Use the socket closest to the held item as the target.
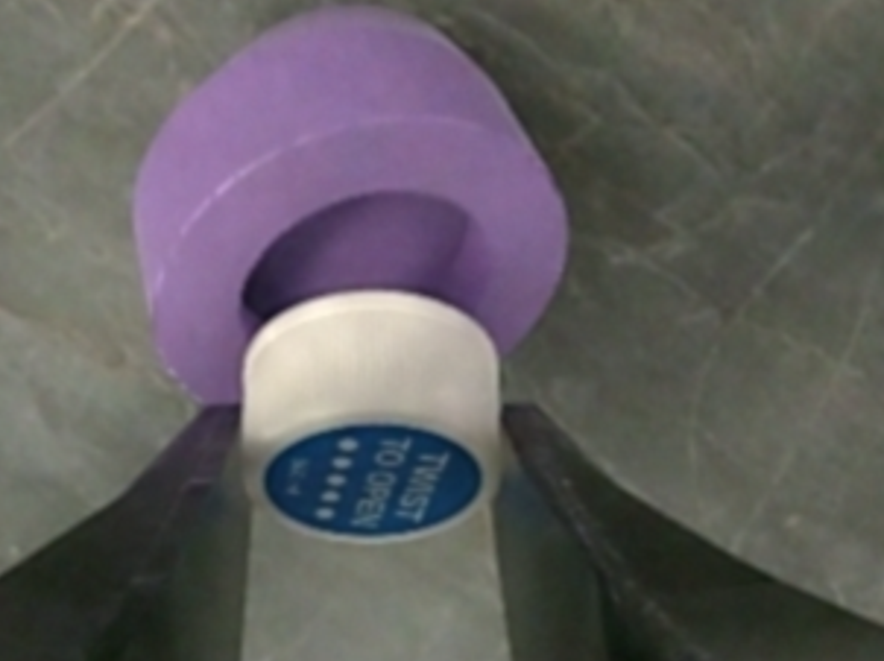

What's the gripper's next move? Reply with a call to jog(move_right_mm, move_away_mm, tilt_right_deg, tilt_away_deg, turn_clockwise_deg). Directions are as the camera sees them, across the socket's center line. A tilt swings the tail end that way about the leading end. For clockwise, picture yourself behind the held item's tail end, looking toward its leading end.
jog(3.1, -3.8, 15, -2, 0)

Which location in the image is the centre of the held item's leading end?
(370, 370)

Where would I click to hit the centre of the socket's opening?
(368, 292)

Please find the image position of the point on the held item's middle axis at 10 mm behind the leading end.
(372, 441)

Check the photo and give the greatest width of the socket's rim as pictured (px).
263

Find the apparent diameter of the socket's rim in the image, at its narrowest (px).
179

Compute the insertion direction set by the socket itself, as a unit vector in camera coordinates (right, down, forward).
[-0.27, -0.62, 0.73]

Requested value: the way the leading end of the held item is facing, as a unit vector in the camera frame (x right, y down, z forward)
[-0.02, -0.72, 0.69]

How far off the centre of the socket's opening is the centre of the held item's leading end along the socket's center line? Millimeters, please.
8.7 mm

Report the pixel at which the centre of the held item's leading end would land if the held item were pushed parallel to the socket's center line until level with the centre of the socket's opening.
(352, 320)

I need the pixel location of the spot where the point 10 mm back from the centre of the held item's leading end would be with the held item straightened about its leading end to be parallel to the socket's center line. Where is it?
(393, 433)
